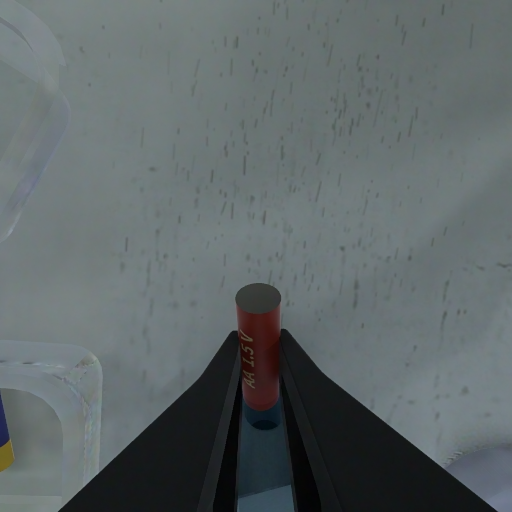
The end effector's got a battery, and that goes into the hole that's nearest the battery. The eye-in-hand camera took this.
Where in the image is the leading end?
(260,395)
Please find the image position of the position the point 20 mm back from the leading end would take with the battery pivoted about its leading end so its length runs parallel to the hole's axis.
(260,361)
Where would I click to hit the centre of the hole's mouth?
(264,409)
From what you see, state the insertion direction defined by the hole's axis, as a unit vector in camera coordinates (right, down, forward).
[0.02, 0.83, 0.56]
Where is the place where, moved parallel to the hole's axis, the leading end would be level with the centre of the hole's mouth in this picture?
(261,418)
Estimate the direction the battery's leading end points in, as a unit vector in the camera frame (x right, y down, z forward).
[0.03, 0.83, 0.56]
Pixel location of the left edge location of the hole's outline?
(243,409)
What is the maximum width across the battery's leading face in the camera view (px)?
36
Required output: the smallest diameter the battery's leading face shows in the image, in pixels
33
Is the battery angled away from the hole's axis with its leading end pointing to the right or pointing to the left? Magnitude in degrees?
1° right
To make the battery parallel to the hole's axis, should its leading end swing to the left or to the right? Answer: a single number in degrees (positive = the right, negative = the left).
-1
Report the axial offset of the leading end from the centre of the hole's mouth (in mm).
16
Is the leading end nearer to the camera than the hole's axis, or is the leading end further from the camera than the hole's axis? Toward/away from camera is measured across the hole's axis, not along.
Nearer
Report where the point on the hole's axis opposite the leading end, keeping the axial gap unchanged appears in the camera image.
(264,386)
